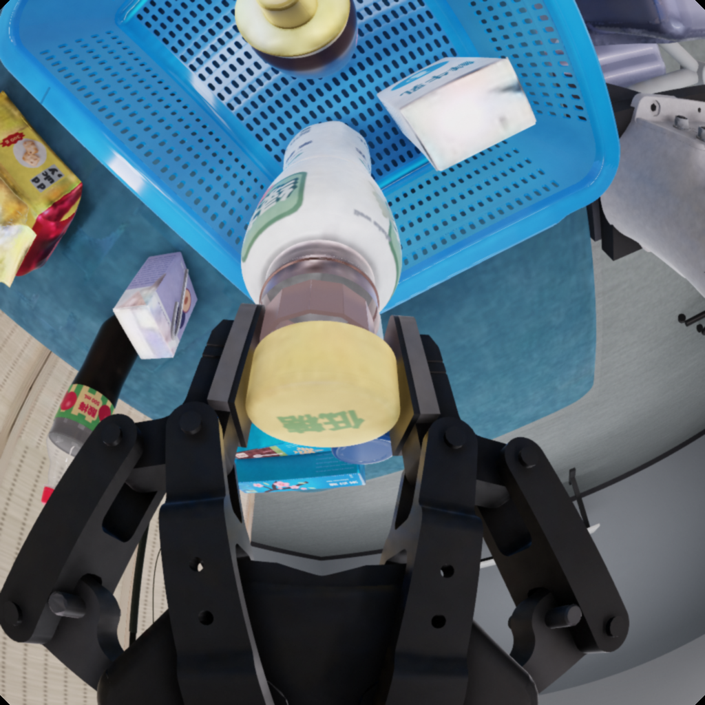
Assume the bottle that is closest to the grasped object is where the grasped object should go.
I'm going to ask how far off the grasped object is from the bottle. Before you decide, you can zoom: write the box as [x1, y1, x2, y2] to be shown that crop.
[210, 240, 440, 470]
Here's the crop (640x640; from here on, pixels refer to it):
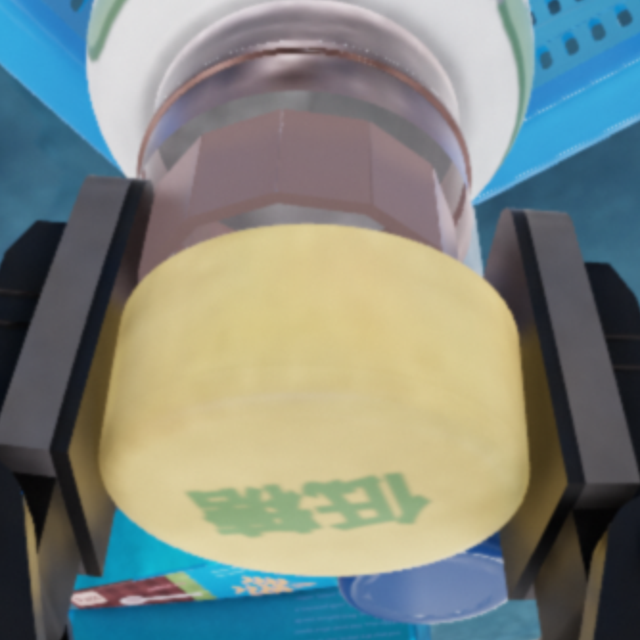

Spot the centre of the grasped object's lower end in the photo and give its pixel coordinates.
(318, 355)

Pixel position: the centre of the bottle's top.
(298, 319)

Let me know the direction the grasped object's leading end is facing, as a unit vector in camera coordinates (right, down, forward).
[-0.01, -0.80, 0.59]

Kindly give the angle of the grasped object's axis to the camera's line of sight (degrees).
56

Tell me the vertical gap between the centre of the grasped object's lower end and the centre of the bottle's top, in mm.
4.6

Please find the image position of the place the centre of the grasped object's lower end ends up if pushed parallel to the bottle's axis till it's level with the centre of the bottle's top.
(319, 321)

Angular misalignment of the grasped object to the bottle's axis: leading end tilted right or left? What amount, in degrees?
1° right

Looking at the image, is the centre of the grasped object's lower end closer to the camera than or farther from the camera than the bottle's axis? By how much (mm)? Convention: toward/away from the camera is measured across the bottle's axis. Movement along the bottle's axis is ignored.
0.3 mm farther

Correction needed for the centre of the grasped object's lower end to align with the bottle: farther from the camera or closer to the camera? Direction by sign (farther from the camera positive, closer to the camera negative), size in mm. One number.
-0.3

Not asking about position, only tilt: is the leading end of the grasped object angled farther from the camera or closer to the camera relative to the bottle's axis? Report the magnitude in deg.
6° closer

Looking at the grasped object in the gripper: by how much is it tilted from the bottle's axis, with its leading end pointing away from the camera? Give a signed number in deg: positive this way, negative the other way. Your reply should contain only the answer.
-6

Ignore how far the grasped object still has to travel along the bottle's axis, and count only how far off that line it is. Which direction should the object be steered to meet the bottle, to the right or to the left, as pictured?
It should be steered to the left.
